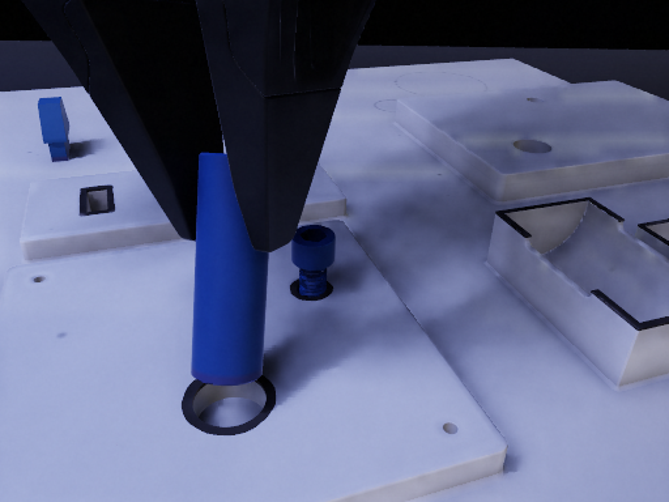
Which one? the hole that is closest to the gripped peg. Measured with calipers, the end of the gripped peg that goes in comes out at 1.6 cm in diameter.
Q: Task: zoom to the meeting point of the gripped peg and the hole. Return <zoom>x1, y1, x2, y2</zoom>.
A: <zoom>70, 160, 410, 500</zoom>
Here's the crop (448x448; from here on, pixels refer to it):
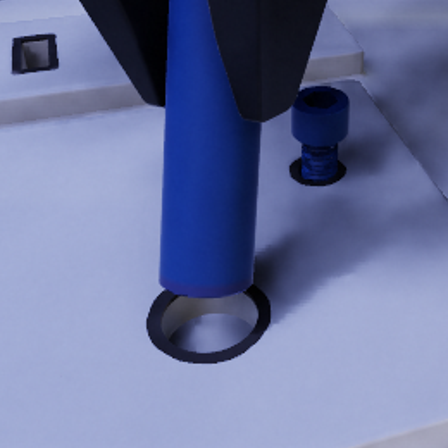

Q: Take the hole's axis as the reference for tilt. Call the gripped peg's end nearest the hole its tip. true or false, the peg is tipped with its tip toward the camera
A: true

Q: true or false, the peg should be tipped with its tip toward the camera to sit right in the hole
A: false

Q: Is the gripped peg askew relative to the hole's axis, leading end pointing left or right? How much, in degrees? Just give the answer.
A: Left, 7 degrees

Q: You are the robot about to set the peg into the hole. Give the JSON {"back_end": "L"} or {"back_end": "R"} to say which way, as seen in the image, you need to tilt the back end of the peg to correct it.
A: {"back_end": "L"}

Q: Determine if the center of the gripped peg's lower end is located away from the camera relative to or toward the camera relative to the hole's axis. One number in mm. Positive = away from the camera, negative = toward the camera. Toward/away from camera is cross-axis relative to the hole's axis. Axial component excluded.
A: 0
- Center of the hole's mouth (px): (209, 315)
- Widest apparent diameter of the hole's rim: 98 px
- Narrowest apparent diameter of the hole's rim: 69 px
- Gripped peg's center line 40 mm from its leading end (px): (216, 51)
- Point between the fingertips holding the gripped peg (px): (208, 108)
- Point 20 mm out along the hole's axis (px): (202, 227)
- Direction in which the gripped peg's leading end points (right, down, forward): [-0.06, 0.99, 0.13]
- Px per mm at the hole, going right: 5.7
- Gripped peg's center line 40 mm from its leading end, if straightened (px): (188, 78)
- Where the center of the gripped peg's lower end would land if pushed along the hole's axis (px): (209, 316)
